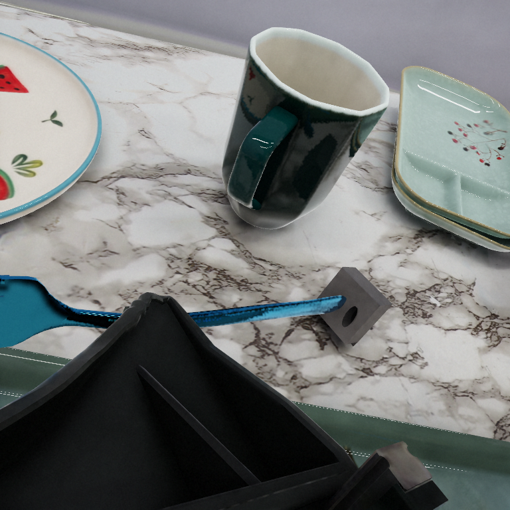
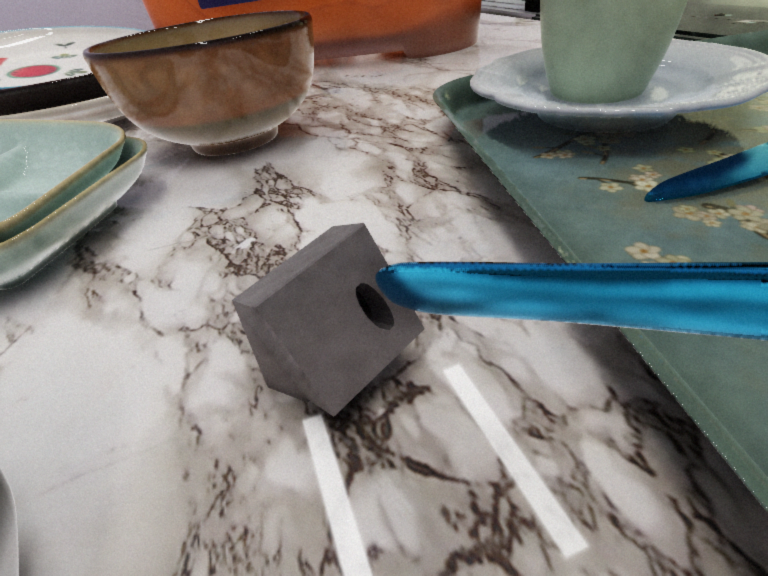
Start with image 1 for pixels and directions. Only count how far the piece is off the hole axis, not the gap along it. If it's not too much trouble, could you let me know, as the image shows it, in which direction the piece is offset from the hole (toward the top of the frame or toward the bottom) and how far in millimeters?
Toward the top of the frame, 8.2 mm
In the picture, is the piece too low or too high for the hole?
It's too high in the picture.
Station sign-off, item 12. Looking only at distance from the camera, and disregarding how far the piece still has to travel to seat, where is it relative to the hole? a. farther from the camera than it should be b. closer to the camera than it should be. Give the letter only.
b
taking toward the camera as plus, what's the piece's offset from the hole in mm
+5.7 mm
